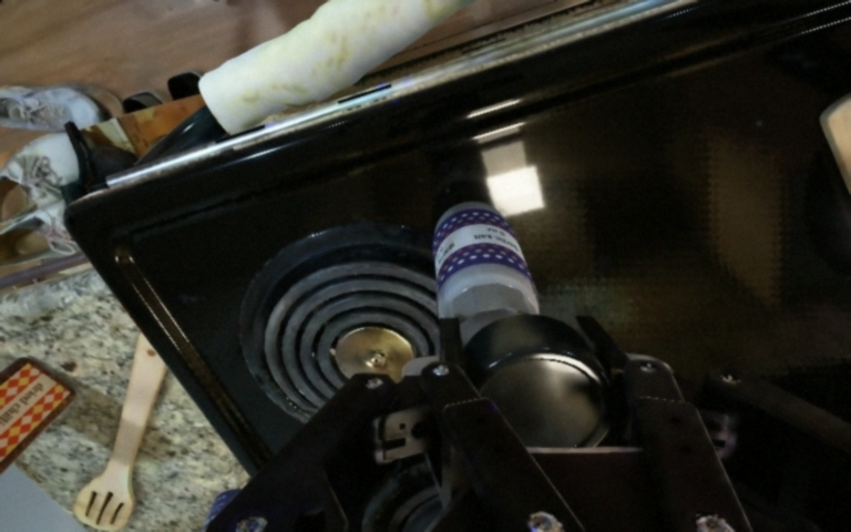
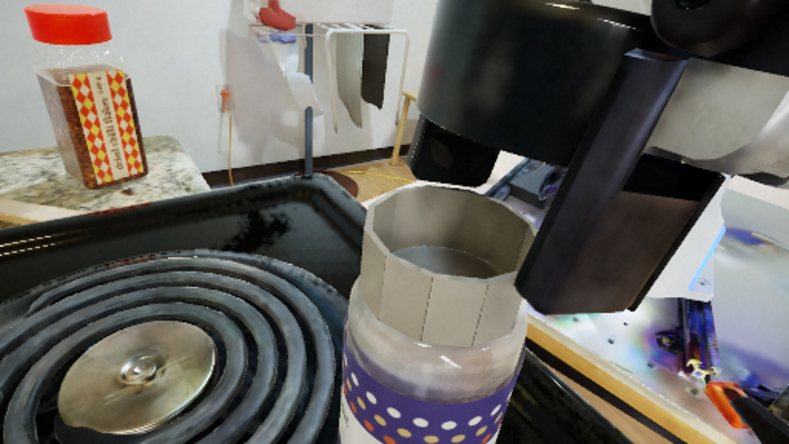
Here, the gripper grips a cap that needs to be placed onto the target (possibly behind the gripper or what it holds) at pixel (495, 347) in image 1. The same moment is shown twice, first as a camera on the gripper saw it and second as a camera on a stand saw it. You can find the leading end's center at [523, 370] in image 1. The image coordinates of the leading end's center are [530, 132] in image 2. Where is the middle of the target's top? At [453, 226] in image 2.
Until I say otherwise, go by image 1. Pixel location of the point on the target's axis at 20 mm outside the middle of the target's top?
[503, 383]
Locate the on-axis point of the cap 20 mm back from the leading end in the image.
[537, 411]
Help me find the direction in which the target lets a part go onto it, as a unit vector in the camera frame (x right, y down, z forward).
[0.00, -0.47, 0.88]
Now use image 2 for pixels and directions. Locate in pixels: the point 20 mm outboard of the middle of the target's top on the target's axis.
[471, 139]
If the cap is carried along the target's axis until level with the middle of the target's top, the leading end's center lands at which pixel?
[501, 236]
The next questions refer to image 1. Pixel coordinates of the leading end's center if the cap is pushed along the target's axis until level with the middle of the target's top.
[511, 329]
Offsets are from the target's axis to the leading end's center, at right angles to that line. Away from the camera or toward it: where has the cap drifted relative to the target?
Toward it
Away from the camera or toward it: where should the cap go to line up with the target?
Away from it
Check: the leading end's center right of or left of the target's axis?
Right
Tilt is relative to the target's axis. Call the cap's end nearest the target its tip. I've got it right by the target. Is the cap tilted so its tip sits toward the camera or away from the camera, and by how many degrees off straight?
Tip away from the camera, 6°
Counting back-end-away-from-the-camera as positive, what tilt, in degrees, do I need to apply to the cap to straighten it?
6 degrees
